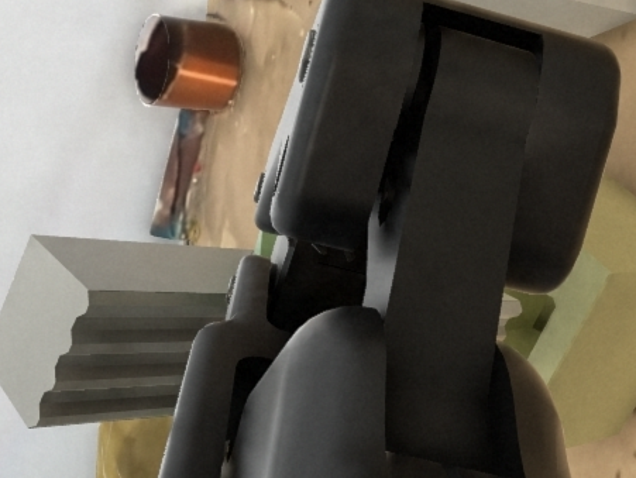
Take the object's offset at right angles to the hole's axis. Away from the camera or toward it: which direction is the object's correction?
Away from the camera.
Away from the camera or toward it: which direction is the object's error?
Toward the camera.
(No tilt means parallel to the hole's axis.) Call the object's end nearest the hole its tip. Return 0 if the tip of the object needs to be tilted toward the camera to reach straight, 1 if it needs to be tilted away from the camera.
0
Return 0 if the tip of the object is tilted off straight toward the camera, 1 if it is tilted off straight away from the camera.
1
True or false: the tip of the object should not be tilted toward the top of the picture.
False
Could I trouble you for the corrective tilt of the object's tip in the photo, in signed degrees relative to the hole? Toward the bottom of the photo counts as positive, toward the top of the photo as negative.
-4°
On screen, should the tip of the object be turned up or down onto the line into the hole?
up
